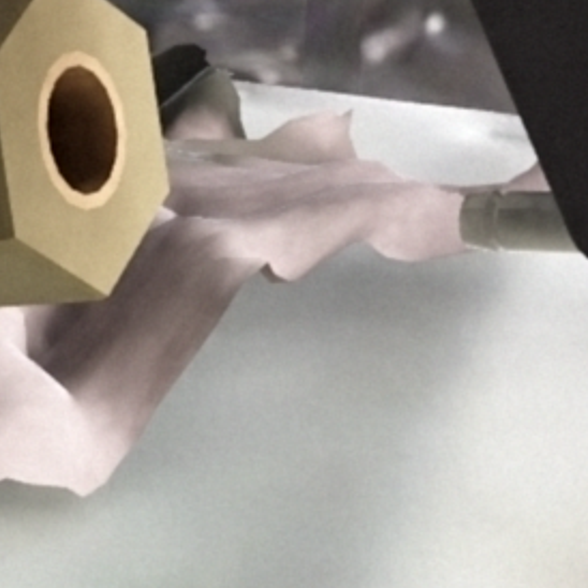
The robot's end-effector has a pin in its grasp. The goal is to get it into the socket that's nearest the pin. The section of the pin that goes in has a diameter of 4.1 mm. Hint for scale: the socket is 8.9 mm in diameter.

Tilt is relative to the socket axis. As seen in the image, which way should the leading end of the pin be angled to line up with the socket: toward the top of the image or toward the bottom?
bottom

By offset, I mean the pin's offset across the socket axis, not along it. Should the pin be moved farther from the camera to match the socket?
No

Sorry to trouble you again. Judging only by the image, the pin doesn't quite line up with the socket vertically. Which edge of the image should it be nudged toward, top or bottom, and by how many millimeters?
Top, 8.7 mm

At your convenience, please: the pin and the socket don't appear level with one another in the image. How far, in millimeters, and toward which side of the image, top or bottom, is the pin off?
Toward the bottom, 8.7 mm

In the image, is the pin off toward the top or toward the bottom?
Bottom
